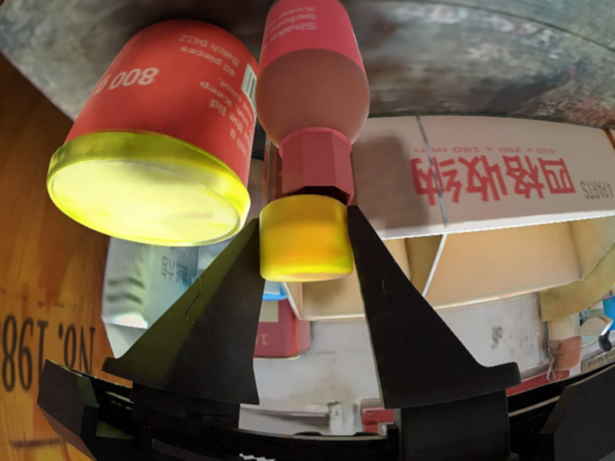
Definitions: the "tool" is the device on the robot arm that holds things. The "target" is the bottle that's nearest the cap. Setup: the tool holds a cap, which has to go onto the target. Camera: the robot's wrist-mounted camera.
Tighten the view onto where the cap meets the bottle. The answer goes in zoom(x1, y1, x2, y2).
zoom(200, 150, 390, 340)
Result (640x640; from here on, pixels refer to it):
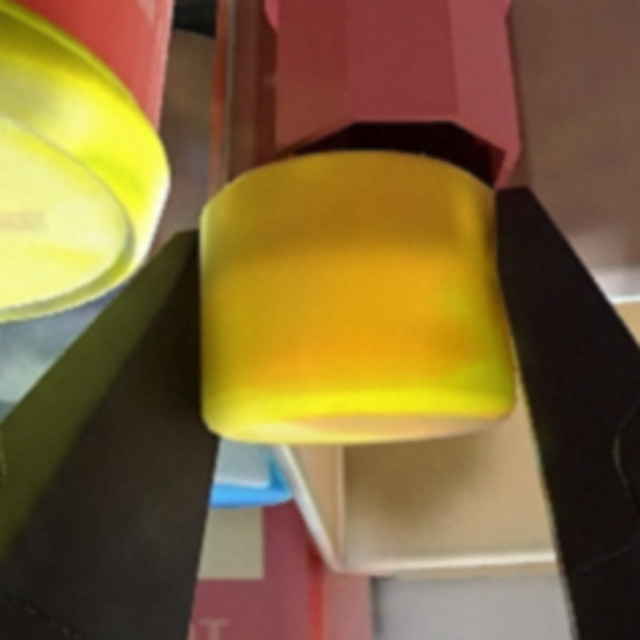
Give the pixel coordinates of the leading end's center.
(350, 202)
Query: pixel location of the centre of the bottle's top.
(396, 172)
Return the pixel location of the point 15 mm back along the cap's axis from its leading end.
(356, 329)
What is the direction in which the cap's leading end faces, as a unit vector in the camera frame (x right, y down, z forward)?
[-0.05, -0.96, 0.28]
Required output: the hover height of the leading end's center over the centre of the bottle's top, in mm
2.4
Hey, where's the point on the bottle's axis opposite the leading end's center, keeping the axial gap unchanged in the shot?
(397, 191)
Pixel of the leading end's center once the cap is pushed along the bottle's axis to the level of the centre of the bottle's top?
(349, 183)
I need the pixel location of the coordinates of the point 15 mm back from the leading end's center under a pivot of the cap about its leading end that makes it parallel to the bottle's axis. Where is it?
(353, 327)
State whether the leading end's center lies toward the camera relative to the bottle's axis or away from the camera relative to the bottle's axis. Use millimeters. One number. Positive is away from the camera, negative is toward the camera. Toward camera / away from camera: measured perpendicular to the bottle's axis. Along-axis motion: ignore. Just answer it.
2.7
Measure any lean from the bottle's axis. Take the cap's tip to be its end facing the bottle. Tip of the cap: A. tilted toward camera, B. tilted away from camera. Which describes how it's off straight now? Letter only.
A
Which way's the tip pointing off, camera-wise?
Toward the camera.
